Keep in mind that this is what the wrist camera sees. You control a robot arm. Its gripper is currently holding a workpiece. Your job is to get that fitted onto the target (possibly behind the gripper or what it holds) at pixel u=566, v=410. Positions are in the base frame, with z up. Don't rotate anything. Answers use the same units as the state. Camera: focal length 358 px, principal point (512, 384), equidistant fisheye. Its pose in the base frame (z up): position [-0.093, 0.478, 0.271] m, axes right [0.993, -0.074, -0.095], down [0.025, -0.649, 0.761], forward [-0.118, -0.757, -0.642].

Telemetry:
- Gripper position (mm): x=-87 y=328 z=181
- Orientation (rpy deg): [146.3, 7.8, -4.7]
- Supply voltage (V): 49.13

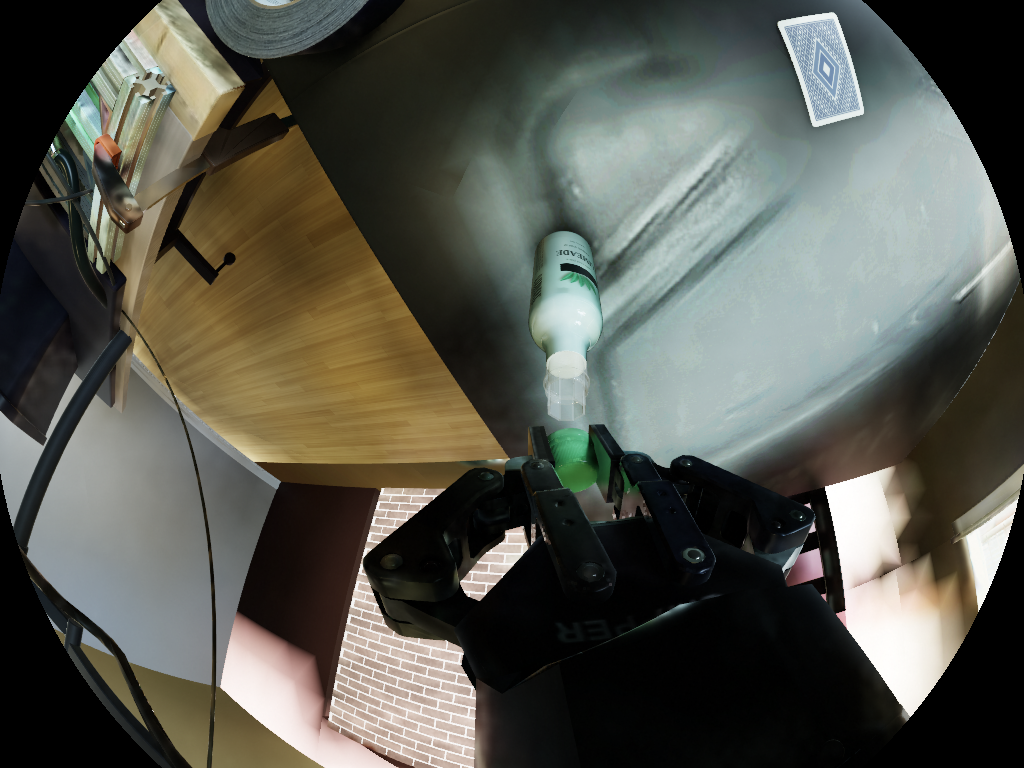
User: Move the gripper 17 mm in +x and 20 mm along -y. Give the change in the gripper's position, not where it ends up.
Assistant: x=17 y=-20 z=0
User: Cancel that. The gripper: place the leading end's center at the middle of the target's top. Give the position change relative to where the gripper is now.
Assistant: x=0 y=0 z=-22
